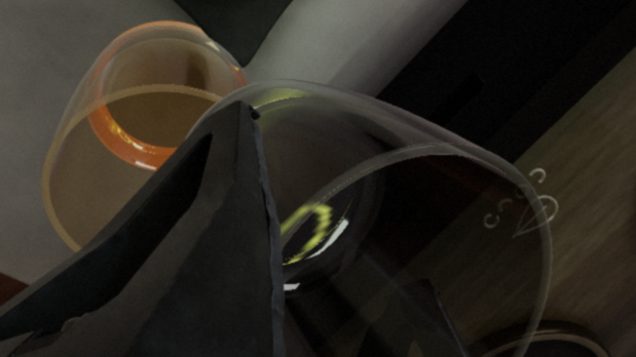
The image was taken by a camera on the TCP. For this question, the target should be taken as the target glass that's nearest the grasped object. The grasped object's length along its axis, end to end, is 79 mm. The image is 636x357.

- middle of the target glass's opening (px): (166, 192)
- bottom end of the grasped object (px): (275, 177)
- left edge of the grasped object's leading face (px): (172, 198)
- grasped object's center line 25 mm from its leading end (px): (305, 209)
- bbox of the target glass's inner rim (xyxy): [48, 92, 274, 277]
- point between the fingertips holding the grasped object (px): (333, 215)
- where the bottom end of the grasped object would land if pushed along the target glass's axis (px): (271, 162)
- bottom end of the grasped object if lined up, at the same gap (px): (166, 208)
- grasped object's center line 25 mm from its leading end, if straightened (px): (287, 225)
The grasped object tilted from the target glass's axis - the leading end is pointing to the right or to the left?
left
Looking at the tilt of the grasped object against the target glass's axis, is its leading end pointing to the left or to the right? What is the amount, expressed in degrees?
12° left
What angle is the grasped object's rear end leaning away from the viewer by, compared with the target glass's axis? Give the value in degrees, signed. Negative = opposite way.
-9
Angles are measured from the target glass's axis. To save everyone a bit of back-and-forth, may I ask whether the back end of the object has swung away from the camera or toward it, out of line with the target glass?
Toward
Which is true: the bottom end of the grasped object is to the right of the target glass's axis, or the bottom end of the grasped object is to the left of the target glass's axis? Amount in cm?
3.29 cm right
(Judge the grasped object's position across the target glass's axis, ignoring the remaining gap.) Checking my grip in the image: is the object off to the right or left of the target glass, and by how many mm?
Right, 32.9 mm
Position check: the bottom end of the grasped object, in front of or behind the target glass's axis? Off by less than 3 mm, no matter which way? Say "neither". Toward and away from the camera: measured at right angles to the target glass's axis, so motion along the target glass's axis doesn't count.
in front
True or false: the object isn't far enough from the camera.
True
